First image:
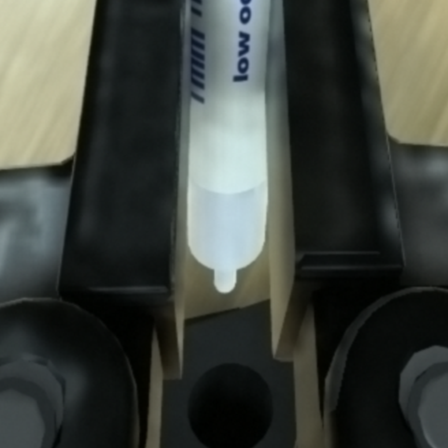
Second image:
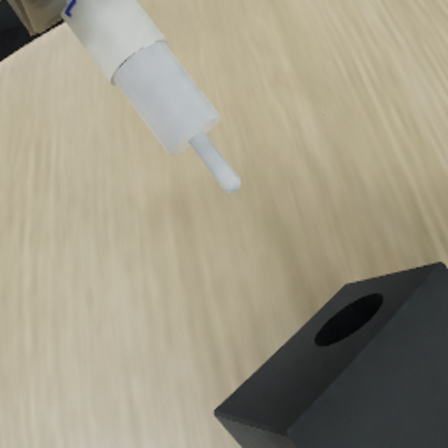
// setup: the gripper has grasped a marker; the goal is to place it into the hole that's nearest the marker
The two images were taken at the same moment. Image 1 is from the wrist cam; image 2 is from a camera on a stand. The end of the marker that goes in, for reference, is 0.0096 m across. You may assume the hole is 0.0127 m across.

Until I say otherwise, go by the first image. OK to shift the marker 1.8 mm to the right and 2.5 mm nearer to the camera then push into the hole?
Yes. It's already straight, so go ahead.
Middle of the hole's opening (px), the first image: (230, 406)
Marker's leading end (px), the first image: (224, 287)
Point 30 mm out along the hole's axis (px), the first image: (238, 285)
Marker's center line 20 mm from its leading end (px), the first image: (227, 185)
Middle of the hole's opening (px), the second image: (348, 319)
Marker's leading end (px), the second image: (237, 191)
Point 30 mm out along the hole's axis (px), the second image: (230, 158)
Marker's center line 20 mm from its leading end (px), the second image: (158, 87)
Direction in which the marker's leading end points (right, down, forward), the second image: [0.60, 0.79, 0.10]
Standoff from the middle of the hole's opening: 25.5 mm
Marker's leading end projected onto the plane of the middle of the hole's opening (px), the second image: (335, 323)
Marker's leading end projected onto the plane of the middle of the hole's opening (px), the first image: (219, 388)
